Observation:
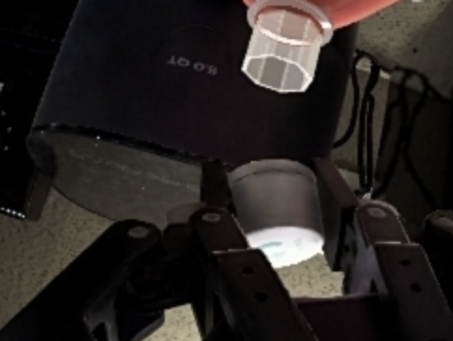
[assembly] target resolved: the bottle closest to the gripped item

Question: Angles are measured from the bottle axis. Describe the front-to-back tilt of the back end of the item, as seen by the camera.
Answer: Leaning toward the camera
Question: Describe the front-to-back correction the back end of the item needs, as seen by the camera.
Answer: Leaning away from the camera
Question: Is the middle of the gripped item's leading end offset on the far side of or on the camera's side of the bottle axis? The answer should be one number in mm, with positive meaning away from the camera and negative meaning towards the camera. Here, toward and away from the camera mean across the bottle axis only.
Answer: -1.0
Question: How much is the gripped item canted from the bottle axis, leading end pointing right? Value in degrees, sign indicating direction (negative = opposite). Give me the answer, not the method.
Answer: -19
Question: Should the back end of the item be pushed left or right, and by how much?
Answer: Left, 19°
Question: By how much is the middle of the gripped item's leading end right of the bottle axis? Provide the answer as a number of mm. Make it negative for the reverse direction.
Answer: 6.8
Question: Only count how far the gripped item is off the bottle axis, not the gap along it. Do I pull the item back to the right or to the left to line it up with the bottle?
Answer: left
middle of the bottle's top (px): (276, 74)
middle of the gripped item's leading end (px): (268, 185)
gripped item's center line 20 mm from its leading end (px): (276, 240)
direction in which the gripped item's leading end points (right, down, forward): [-0.04, -0.86, 0.51]
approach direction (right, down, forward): [0.28, -0.93, 0.22]
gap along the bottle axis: 41.1 mm
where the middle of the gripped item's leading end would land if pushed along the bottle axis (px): (295, 77)
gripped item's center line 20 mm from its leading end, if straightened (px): (252, 243)
